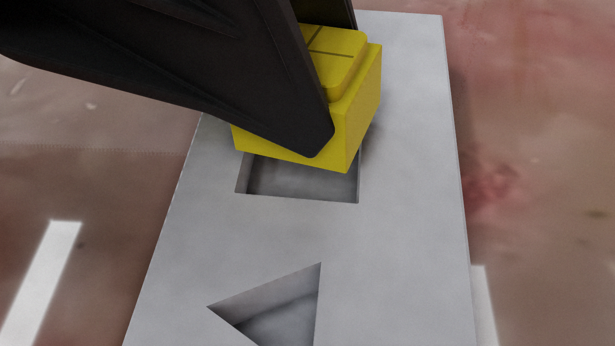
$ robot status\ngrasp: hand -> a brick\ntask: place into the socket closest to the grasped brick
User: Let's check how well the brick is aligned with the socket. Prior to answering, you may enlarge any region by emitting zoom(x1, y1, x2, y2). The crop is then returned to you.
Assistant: zoom(180, 10, 440, 270)
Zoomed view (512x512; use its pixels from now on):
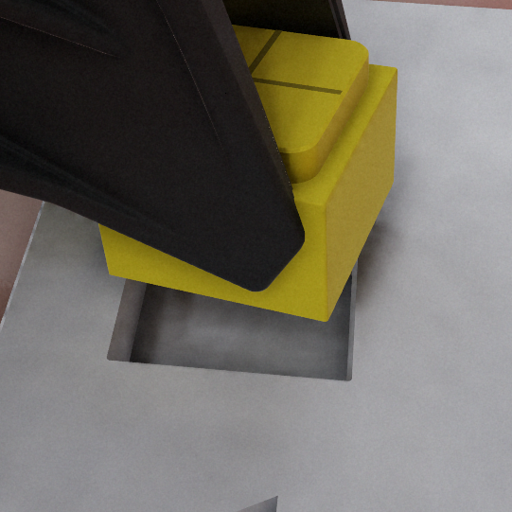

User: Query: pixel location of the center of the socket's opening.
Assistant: (241, 280)

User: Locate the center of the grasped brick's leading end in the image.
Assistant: (256, 226)

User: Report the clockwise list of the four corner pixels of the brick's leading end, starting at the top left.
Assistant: (199, 147), (394, 181), (327, 323), (107, 275)

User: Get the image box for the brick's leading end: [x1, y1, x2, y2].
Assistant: [107, 147, 394, 323]

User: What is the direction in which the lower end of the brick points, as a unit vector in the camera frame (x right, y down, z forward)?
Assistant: [0.07, 0.72, 0.69]

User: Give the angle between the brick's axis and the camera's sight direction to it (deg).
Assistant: 51°

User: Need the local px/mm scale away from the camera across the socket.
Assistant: 5.1

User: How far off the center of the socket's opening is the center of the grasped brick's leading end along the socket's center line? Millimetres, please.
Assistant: 6.5 mm

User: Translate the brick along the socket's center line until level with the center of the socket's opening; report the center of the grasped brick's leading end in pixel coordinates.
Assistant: (256, 258)

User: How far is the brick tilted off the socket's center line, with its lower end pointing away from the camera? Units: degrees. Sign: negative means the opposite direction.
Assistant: -6

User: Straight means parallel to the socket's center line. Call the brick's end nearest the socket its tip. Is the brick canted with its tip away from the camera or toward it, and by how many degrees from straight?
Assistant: Tip toward the camera, 6°

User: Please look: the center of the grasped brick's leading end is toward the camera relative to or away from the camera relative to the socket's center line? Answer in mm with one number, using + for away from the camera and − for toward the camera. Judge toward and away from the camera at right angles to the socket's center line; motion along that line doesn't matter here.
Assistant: +4.5

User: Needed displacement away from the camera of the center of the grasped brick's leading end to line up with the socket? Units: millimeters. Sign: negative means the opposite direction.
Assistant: -4.5

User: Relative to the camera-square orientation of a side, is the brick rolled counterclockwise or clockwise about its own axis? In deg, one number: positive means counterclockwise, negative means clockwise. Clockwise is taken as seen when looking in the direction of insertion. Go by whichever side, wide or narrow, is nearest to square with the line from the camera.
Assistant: -24

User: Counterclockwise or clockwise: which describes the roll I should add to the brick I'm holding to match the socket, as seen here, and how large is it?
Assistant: Counterclockwise, 15°.

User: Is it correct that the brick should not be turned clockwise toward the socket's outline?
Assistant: Yes
